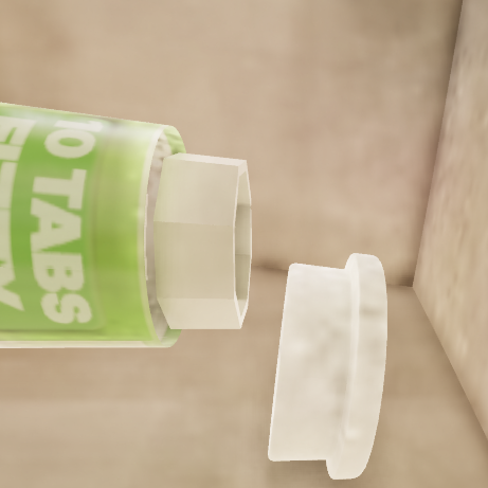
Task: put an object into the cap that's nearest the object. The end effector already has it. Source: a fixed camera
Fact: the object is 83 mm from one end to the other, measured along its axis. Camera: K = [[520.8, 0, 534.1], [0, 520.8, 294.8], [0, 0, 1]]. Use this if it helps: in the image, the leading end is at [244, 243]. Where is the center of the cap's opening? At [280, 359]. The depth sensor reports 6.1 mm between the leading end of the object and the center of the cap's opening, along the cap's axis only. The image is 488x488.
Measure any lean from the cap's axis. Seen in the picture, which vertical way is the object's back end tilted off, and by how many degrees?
Down, 4°

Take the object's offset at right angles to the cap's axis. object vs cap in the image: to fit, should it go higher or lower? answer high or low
low

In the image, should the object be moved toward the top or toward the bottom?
Bottom

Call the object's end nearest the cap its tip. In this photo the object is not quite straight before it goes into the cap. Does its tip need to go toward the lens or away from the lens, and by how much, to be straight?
Away from the lens, 2°
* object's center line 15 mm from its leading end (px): [111, 236]
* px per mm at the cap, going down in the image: 6.8
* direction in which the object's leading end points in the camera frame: [0.91, 0.02, 0.41]
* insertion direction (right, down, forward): [0.89, 0.09, 0.44]
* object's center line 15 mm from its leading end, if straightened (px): [111, 227]
